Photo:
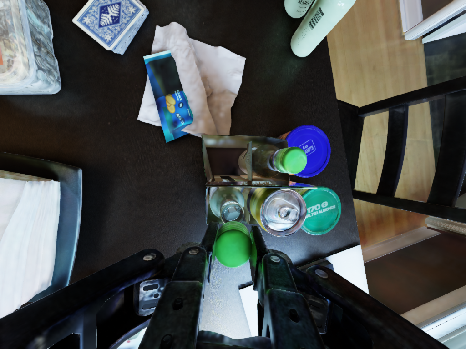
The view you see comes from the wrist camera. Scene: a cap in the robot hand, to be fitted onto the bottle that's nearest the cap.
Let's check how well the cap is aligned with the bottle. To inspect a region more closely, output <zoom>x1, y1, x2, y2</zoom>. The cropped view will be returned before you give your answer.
<zoom>180, 190, 280, 290</zoom>
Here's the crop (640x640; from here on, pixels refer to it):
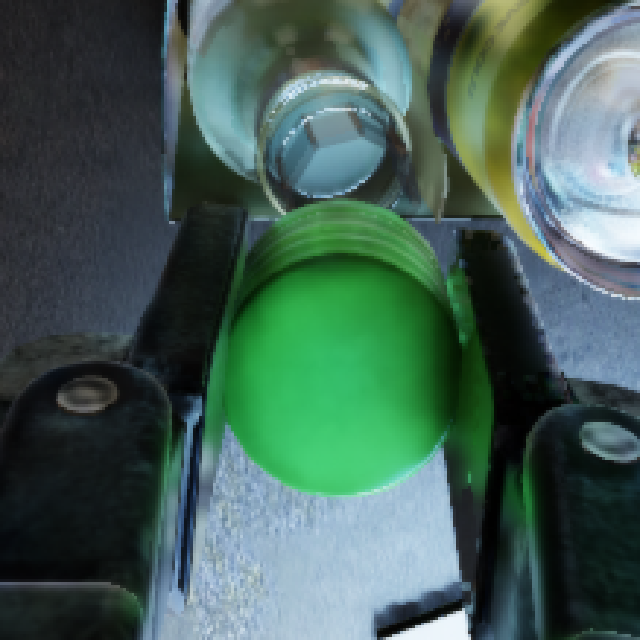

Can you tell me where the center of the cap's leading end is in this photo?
(341, 304)

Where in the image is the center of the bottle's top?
(353, 197)

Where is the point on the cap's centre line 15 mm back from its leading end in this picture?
(341, 365)

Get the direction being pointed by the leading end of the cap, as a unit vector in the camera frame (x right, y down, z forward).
[0.00, 0.00, 1.00]

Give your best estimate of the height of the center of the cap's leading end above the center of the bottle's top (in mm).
22.5 mm

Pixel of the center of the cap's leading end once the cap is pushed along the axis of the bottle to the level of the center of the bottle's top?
(317, 227)

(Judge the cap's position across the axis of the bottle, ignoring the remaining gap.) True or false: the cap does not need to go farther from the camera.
True

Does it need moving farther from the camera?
No.

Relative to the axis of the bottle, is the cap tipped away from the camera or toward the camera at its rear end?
Toward

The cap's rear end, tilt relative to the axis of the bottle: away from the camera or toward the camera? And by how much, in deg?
Toward, 7°

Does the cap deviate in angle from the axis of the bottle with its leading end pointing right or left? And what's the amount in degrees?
Right, 7°

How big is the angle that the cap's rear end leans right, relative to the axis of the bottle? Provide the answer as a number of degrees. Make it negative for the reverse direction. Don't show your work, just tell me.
-7
